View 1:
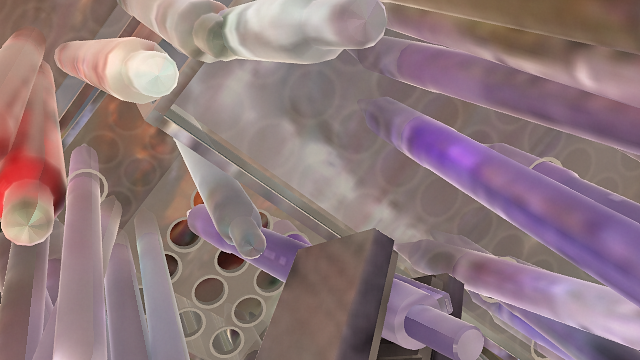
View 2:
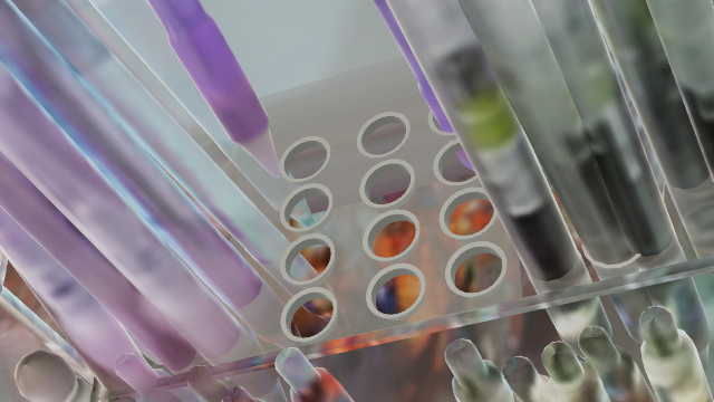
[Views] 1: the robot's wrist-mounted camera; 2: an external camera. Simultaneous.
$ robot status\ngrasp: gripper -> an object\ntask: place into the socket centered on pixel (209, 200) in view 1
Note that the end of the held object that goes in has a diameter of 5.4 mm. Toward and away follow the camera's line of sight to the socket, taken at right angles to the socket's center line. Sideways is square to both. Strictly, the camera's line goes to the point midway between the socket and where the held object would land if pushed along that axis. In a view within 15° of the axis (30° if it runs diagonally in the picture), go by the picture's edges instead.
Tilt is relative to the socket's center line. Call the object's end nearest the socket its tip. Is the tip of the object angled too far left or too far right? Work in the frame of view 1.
Too far left
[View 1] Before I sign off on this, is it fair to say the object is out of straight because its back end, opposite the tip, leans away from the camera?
No
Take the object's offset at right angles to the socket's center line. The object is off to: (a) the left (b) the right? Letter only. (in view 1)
a
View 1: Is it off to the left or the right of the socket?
left
